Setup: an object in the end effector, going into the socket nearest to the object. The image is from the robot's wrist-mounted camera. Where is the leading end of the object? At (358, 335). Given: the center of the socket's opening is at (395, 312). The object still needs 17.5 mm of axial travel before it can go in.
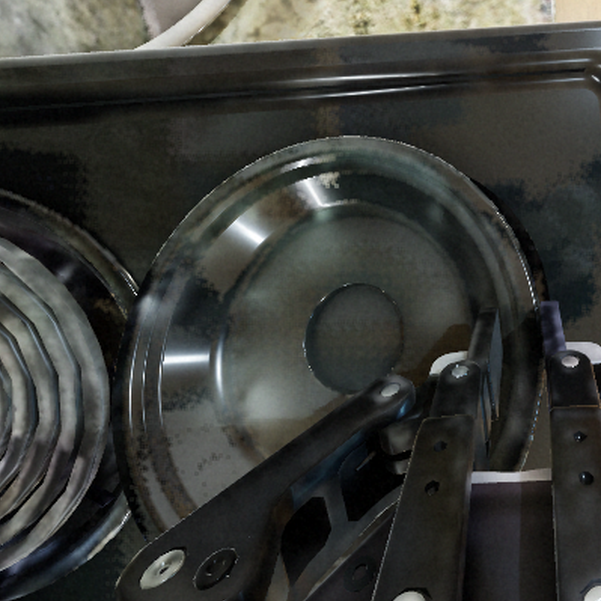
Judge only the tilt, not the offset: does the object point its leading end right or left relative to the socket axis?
right
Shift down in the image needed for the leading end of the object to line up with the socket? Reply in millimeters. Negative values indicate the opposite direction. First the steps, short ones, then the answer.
Leading end at (358, 335), socket at (395, 312)
Gap along the axis ≈ 17.5 mm
Pushed straight in, it lands at (370, 323)
Its miss has a component of 10.8 px down in the image
Scale that way ≈ 1.82 px/mm
Offset = 10.8 / 1.82 = 5.9 mm
Answer: -5.9
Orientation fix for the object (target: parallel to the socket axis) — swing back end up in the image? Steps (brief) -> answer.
Leading end at (358, 335)
30 mm back along its center line: (325, 340)
If it were straight, that would be at (331, 362)
The difference has a component of 21.1 px up in the image
At about 2.35 px/mm, that's 21.1 / 2.35 = 9.0 mm
Its back end leans asin(9.0 / 30) = 17° that way, so its leading end points down in the image
Answer: no
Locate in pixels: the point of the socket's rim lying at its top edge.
(395, 157)
